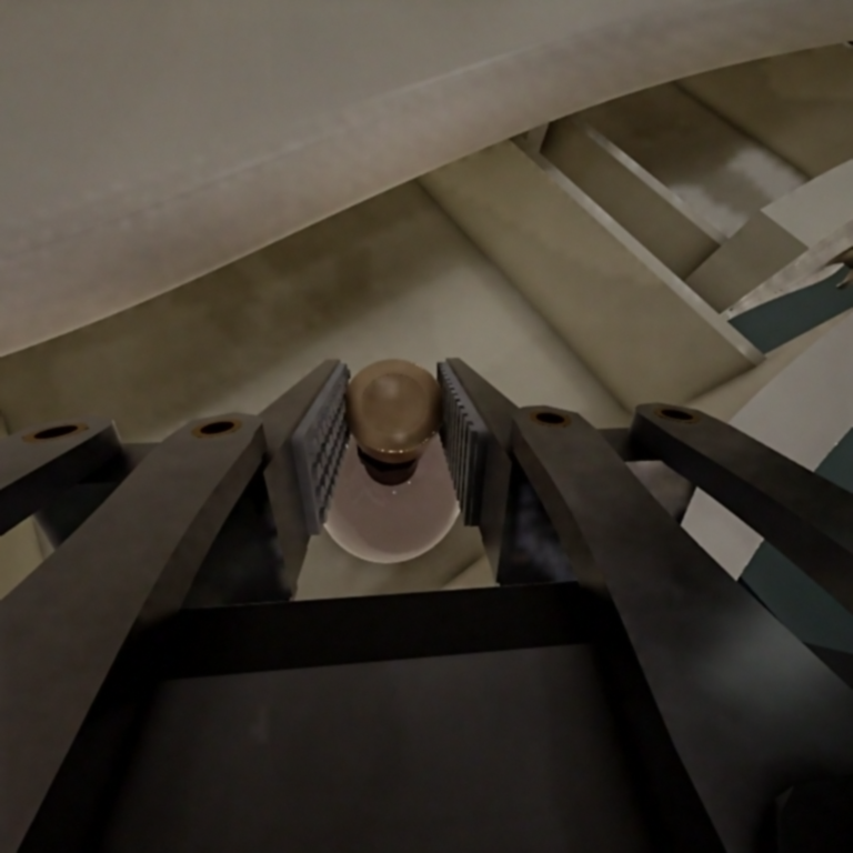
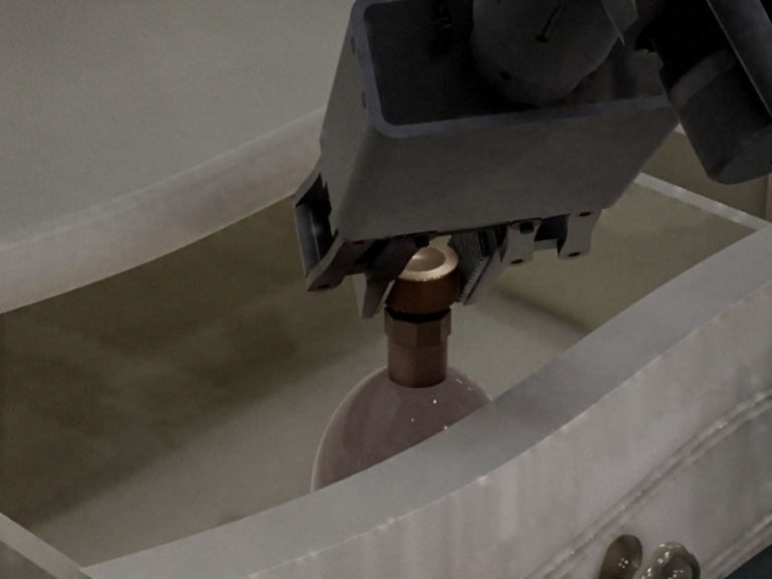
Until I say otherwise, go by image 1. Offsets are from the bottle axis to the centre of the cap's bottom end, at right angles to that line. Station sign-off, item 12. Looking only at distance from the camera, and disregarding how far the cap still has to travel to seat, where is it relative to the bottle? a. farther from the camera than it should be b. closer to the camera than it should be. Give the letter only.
a
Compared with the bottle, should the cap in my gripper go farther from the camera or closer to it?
It should go closer to the camera.
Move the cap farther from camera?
No
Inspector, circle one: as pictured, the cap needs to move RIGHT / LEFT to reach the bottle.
Left
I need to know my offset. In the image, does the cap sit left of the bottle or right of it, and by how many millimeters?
Right of it, 1.8 mm
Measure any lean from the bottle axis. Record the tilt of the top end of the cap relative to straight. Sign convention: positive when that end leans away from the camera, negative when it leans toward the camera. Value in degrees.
-3°
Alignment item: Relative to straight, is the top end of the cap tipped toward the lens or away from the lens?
The top end is tipped 3° toward the lens.
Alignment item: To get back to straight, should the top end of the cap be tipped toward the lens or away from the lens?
The top end should be tipped 3° away from the lens.
